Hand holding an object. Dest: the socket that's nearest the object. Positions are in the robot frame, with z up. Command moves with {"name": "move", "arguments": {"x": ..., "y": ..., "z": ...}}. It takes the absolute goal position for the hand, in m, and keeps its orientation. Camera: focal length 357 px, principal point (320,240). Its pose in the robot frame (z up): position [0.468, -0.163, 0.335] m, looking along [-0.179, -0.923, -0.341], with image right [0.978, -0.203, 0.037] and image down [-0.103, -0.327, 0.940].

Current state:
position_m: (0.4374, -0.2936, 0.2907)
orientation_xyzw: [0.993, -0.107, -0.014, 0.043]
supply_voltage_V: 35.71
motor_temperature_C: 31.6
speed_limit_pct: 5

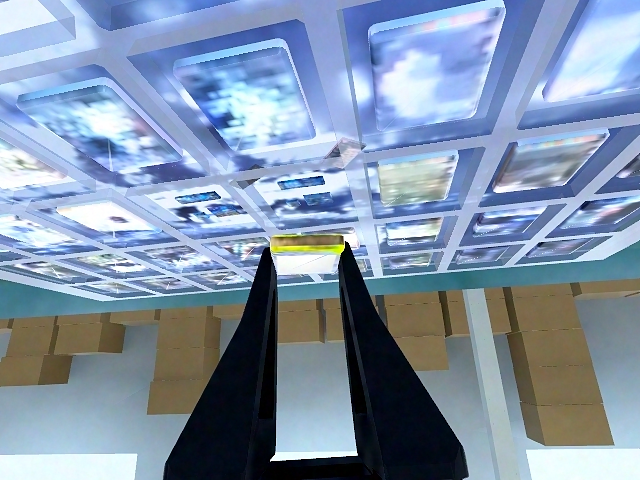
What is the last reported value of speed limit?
5%
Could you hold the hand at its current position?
{"name": "move", "arguments": {"x": 0.4374, "y": -0.2936, "z": 0.2907}}
